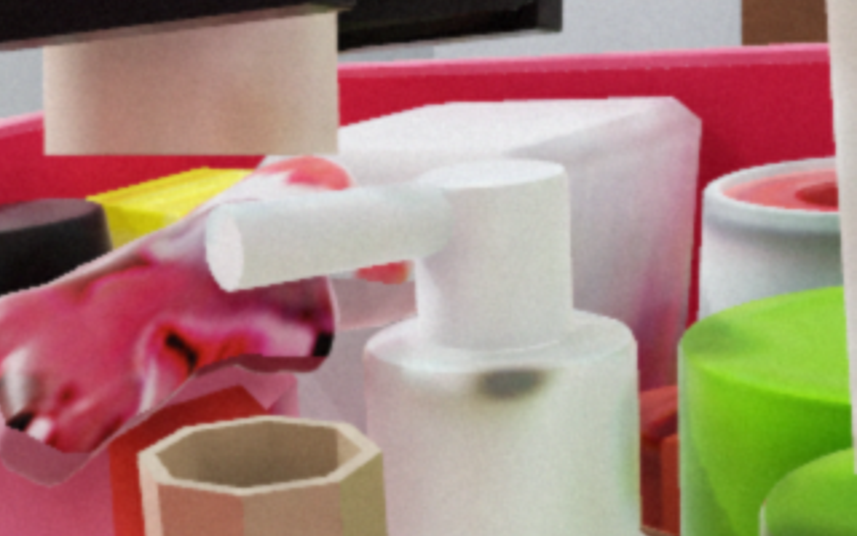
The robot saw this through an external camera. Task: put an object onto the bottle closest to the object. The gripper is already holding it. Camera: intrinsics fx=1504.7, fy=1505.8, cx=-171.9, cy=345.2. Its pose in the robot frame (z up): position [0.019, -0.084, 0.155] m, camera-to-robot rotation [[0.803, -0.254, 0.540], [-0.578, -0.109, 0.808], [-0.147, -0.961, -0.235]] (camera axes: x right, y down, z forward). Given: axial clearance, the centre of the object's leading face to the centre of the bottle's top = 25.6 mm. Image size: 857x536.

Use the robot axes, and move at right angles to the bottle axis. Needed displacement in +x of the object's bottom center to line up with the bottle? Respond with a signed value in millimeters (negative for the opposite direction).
1
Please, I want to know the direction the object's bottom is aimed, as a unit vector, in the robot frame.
[-0.19, -0.01, -0.98]
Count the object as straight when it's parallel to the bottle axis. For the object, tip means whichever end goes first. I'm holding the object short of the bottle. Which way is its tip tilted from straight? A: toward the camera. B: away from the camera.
A
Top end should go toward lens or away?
toward
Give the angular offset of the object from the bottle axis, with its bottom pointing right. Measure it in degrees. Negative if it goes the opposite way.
-6.6
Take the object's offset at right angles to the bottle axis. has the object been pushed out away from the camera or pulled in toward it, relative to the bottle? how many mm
pushed out away from the camera, 2 mm
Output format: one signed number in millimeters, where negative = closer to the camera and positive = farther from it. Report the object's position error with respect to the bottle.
2
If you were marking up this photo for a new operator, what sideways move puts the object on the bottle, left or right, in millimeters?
Right, 3 mm
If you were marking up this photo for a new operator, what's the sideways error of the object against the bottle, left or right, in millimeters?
Left, 3 mm
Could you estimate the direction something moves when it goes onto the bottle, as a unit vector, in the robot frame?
[0.00, 0.00, -1.00]
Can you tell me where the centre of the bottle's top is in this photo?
[254, 452]
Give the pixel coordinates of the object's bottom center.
[188, 154]
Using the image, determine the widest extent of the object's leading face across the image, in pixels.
293
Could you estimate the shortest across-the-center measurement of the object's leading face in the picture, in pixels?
5
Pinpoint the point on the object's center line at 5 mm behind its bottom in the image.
[190, 93]
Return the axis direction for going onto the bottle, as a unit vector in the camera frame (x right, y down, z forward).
[0.15, 0.96, 0.23]
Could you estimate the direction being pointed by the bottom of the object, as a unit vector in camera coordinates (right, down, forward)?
[0.00, 0.99, 0.12]
